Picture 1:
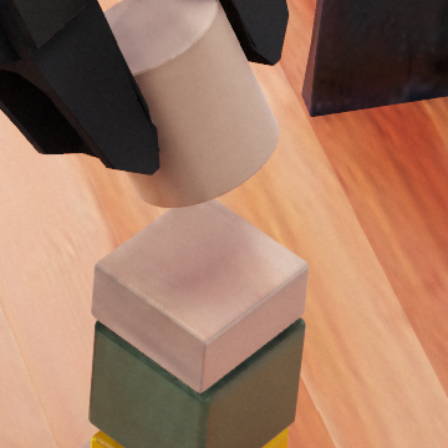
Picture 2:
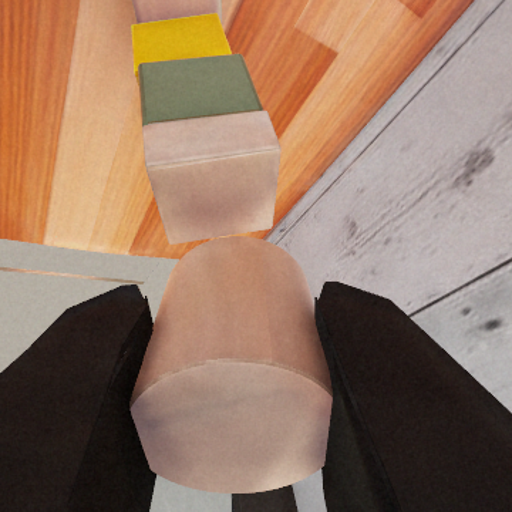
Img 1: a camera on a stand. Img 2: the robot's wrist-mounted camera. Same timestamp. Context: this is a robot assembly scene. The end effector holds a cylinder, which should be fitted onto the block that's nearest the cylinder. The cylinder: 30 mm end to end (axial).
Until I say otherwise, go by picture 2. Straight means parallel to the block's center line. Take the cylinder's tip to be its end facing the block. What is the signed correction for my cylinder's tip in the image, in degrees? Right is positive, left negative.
-8°
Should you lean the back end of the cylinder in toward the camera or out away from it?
away
